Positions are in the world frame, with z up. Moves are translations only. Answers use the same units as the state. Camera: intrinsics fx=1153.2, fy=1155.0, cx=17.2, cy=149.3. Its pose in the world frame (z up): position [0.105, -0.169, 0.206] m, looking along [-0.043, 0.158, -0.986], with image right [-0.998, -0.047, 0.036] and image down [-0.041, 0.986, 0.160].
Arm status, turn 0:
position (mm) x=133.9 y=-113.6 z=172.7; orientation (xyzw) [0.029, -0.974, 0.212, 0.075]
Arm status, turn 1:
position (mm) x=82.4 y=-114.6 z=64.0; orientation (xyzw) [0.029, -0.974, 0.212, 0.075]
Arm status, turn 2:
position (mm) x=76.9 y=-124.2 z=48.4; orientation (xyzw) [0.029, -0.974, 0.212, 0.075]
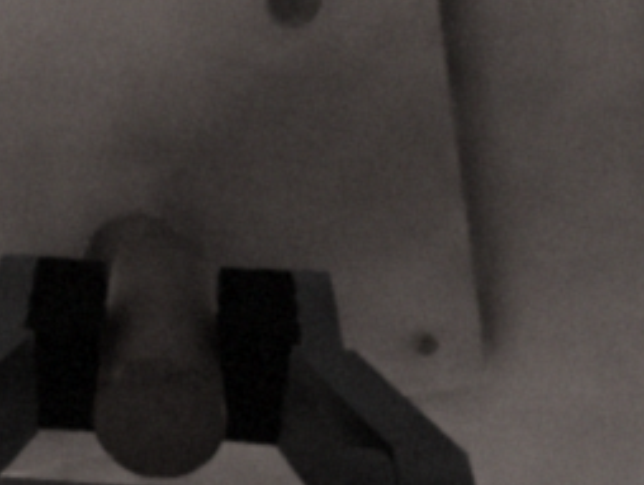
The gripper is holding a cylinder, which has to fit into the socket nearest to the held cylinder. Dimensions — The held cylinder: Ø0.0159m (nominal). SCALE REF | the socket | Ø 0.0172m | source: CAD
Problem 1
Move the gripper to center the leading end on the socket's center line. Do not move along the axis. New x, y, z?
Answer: x=80.1 y=-124.6 z=48.4
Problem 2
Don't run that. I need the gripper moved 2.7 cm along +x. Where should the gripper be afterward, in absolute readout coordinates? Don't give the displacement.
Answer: x=103.9 y=-124.2 z=48.4
